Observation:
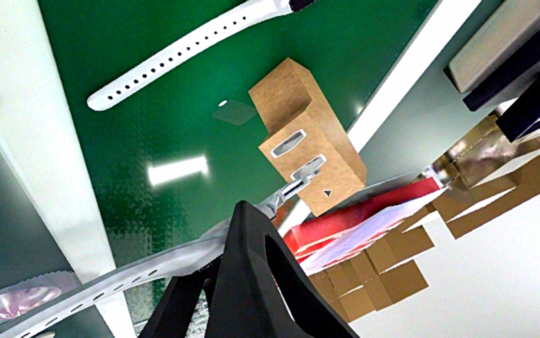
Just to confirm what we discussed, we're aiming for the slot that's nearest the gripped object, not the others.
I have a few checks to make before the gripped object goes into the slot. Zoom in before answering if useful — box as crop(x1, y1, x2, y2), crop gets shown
crop(230, 100, 380, 250)
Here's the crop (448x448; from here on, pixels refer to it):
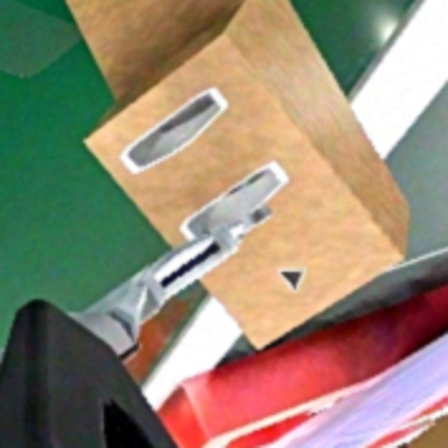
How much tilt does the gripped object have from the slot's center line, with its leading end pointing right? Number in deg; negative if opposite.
10
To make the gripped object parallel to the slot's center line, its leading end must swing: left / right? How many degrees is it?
Left, 10 degrees
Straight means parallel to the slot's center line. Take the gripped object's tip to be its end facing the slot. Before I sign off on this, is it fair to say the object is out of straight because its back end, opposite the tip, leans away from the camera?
No
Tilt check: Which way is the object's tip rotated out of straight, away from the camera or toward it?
The tip is rotated 12° away from the camera.
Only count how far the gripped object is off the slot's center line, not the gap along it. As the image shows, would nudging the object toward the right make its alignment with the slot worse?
Yes
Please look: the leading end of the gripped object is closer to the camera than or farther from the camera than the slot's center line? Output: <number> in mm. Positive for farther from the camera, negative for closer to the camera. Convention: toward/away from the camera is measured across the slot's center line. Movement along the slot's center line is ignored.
2.2
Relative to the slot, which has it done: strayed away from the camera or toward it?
away
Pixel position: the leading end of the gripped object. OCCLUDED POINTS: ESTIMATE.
[233, 235]
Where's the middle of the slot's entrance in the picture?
[234, 206]
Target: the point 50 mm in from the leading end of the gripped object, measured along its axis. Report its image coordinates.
[166, 275]
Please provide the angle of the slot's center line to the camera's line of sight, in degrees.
23 degrees
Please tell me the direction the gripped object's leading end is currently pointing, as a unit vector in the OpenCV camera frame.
[0.32, -0.12, 0.94]
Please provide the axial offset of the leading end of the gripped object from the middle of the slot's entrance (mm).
9.9 mm
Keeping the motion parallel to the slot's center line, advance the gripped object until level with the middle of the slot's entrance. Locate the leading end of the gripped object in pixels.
[240, 218]
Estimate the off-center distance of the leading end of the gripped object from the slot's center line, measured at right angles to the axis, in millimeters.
3.2 mm
